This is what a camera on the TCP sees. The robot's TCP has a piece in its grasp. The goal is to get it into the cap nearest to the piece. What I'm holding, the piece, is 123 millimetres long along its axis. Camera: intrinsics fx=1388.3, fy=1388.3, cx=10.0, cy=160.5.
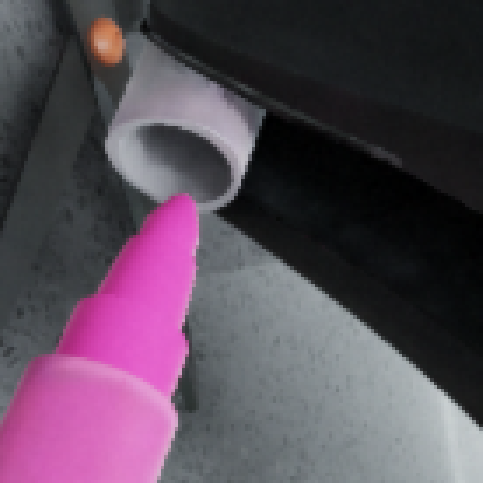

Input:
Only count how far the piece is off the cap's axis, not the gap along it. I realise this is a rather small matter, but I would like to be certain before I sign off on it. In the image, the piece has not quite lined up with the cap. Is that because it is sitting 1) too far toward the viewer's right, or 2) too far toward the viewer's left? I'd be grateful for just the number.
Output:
1
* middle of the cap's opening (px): [175, 164]
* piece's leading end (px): [185, 196]
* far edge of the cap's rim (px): [163, 197]
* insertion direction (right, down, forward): [0.35, -0.74, 0.57]
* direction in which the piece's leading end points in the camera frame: [0.38, -0.74, 0.55]
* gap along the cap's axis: 4.0 mm
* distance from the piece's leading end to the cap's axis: 2.3 mm
